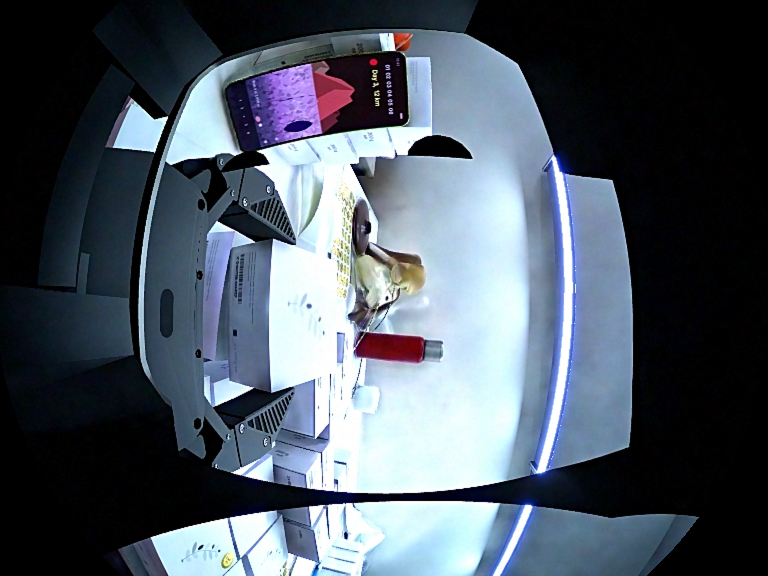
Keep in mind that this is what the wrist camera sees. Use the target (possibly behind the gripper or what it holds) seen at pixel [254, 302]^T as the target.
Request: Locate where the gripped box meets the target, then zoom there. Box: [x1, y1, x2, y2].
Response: [50, 130, 340, 420]
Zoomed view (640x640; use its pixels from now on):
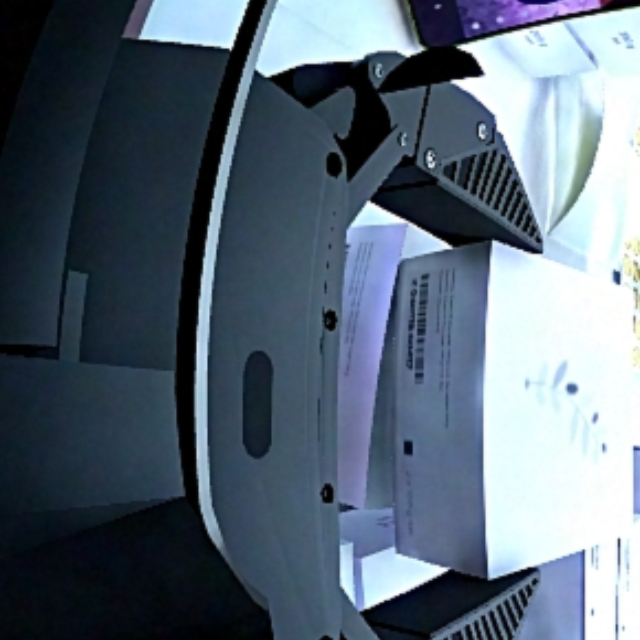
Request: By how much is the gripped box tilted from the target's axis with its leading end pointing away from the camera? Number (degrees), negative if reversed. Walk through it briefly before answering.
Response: If it were straight, the gripped box would be seen about 56° from end-on
It's seen about 45° from end-on
Its tail end leans 56 - 45 = 11° nearer to the camera, so its leading end points further from the camera
=> 11
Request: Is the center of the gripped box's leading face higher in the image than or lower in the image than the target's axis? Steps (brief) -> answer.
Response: Leading end at (478, 408), target at (450, 380)
Gap along the axis ≈ 14.5 mm
Pushed straight on, it lands at (449, 404)
Its miss has a component of 24.6 px toward the bottom of the picture
Scale that way ≈ 2.47 px/mm
Offset = 24.6 / 2.47 = 10.0 mm
=> lower
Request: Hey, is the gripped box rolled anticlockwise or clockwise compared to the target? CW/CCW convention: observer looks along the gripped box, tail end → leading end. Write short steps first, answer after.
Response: Across its leading end, its midline runs from (480, 536) to (483, 281)
Matched to the target, that would run from (472, 537) to (490, 283)
So it's rolled about 5° anticlockwise
=> anticlockwise
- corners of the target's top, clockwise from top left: (407, 221), (520, 286), (493, 500), (364, 511)
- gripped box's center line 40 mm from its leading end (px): (555, 410)
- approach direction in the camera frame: [-0.98, -0.06, 0.16]
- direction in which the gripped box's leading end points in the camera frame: [-0.94, 0.04, 0.35]
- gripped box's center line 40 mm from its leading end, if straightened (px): (566, 420)
